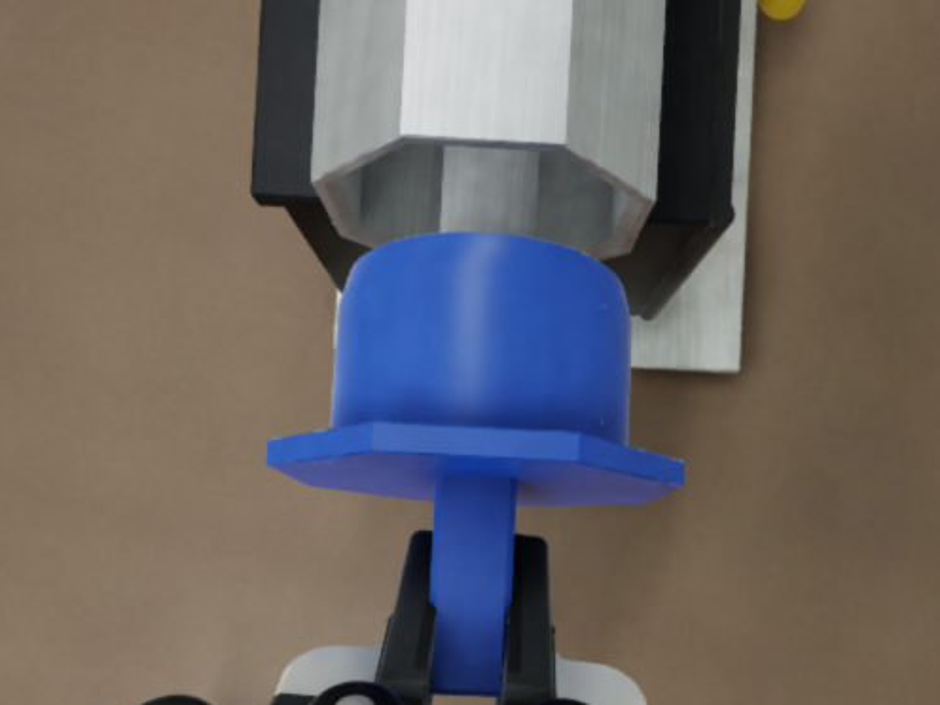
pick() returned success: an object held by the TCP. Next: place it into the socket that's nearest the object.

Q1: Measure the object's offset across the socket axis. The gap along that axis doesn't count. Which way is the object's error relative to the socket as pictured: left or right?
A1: Right
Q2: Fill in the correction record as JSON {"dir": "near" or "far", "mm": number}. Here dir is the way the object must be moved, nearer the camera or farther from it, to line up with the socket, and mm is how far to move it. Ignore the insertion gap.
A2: {"dir": "far", "mm": 11.2}
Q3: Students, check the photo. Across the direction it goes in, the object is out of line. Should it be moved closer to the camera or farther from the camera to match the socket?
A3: Farther
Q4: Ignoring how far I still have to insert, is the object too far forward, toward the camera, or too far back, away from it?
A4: It's too far forward.
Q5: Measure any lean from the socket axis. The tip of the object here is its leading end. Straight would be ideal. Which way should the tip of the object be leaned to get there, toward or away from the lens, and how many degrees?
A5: Toward the lens, 4°
